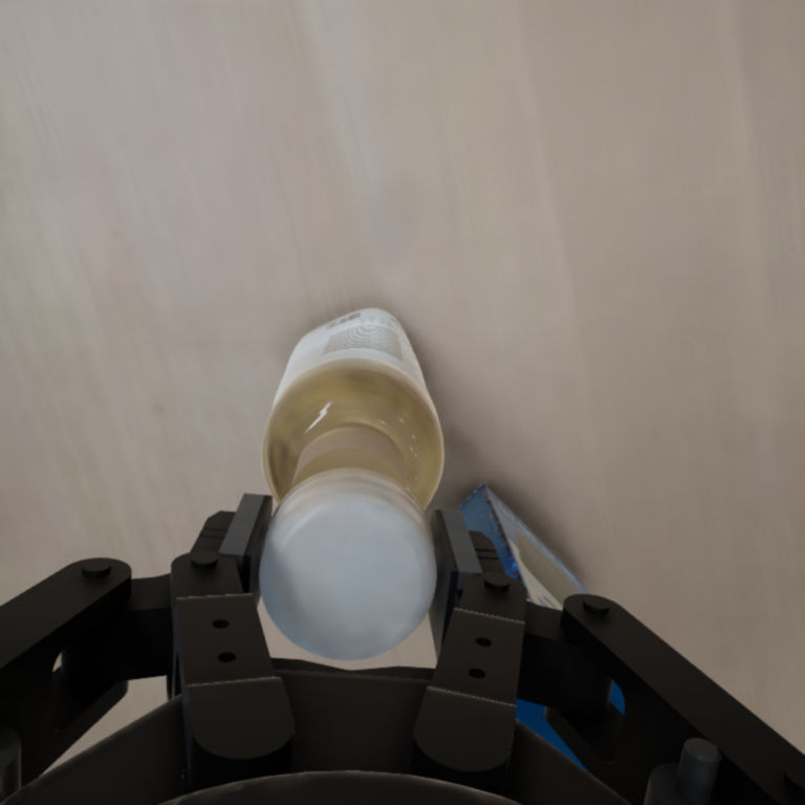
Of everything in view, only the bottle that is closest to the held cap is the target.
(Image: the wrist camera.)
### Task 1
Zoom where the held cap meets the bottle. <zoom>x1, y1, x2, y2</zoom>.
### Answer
<zoom>190, 380, 490, 680</zoom>
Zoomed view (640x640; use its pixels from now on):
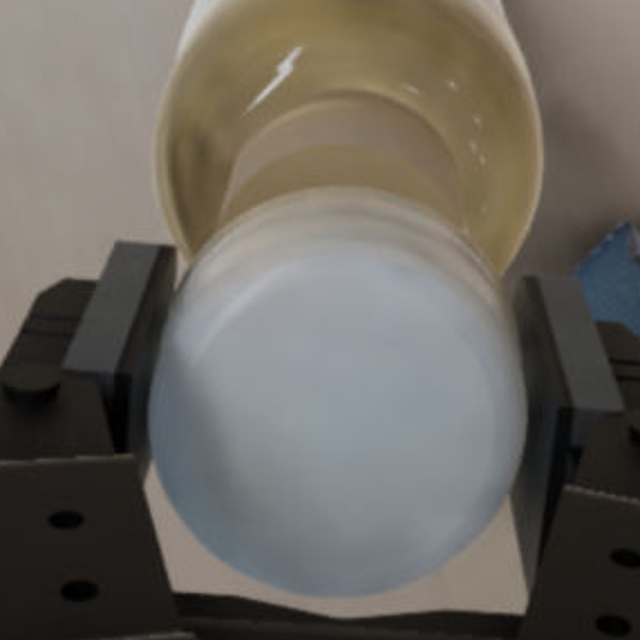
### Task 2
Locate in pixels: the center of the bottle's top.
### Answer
(340, 266)
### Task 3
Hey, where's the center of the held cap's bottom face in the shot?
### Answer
(341, 358)
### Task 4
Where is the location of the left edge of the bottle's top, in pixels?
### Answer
(209, 258)
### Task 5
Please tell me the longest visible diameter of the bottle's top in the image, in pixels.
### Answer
260
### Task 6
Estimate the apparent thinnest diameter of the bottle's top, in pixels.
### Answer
240
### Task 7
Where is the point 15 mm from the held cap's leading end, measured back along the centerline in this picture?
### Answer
(339, 408)
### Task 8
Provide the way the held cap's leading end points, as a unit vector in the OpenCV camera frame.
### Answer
[-0.05, -0.17, 0.98]
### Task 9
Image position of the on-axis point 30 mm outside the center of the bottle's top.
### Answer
(333, 365)
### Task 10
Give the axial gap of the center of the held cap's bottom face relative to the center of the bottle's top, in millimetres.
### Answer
34.7
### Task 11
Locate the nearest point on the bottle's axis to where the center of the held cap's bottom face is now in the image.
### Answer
(332, 383)
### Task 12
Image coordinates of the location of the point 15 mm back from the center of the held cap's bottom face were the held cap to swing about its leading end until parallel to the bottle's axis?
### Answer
(337, 420)
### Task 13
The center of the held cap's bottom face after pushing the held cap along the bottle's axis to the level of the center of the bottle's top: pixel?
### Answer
(348, 245)
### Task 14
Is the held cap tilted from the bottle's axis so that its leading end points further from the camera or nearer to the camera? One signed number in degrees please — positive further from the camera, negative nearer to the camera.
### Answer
5.2
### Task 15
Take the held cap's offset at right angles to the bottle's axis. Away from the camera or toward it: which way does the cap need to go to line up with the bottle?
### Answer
away
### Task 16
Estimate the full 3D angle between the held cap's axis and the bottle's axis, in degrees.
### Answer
5.2
